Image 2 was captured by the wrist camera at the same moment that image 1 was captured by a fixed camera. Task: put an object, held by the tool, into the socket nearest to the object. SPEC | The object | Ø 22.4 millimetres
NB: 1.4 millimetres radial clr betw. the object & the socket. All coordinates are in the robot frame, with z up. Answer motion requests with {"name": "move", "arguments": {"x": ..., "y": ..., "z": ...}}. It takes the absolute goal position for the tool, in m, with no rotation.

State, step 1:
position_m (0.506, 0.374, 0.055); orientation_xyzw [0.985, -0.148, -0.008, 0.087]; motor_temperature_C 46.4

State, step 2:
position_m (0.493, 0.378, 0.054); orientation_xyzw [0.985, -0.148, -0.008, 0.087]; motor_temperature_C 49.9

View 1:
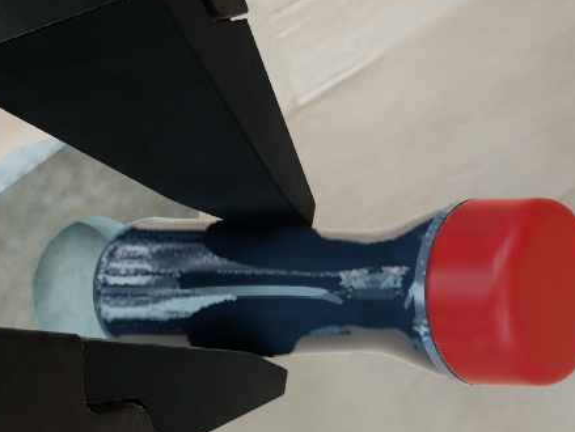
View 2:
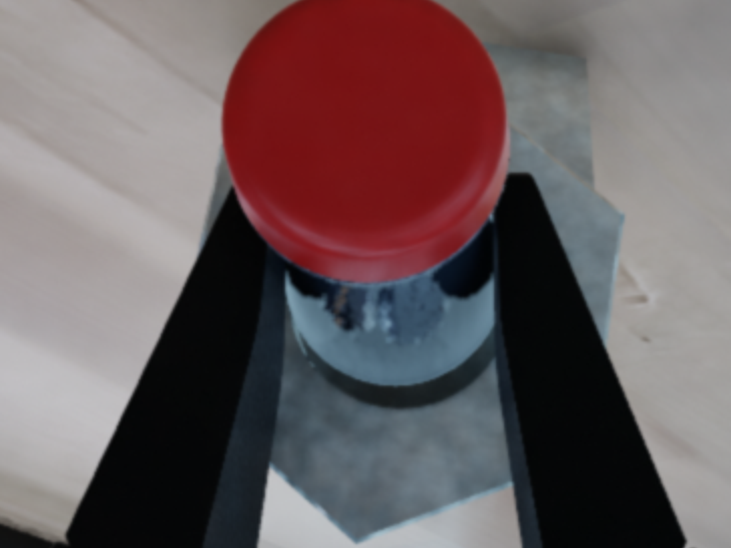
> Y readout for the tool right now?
0.378
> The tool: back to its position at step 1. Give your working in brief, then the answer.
Now at (0.493, 0.378, 0.054)
Move by (0.013, -0.004, 0.001)
x: 0.493 + 0.013 = 0.506
y: 0.378 - 0.004 = 0.374
z: 0.054 + 0.001 = 0.055
Final answer: {"name": "move", "arguments": {"x": 0.506, "y": 0.374, "z": 0.055}}
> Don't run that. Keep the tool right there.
{"name": "move", "arguments": {"x": 0.493, "y": 0.378, "z": 0.054}}
